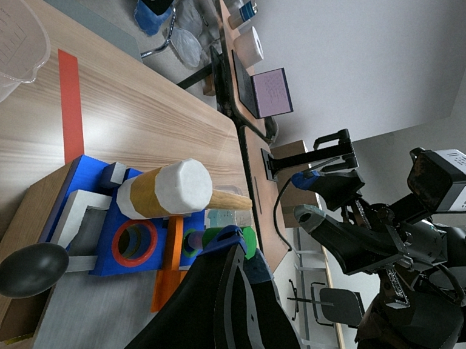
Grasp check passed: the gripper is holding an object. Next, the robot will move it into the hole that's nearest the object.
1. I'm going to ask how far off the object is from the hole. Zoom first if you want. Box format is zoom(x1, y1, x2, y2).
zoom(140, 220, 240, 320)
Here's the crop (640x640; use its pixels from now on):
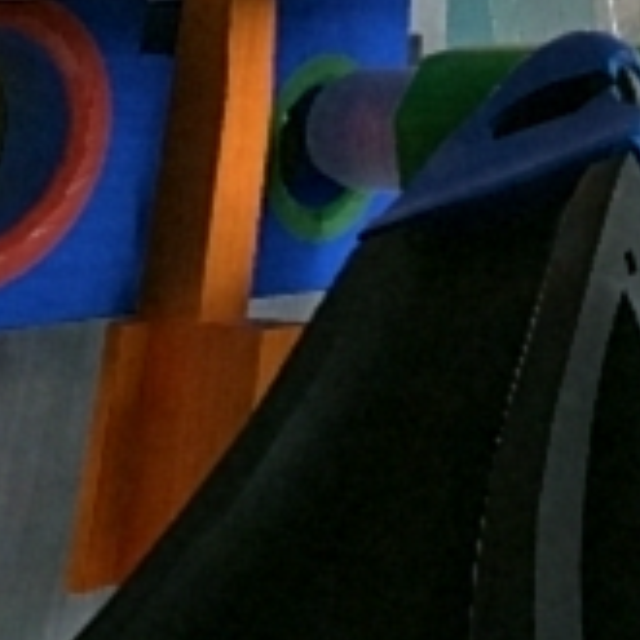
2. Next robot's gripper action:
Swing the object's rear end 3° up in the image and 8° farther from the camera, pivoting on its leading end. Move the object 3 mm down in the image and 3 mm farther from the camera. Then push it straight in.
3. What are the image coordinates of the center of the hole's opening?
(328, 145)
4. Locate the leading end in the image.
(343, 125)
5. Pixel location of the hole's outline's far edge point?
(371, 143)
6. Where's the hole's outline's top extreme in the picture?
(331, 77)
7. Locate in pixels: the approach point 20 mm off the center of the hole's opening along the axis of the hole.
(430, 142)
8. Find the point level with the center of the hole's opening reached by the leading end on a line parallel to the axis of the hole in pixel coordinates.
(317, 126)
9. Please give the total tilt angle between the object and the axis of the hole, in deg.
8°
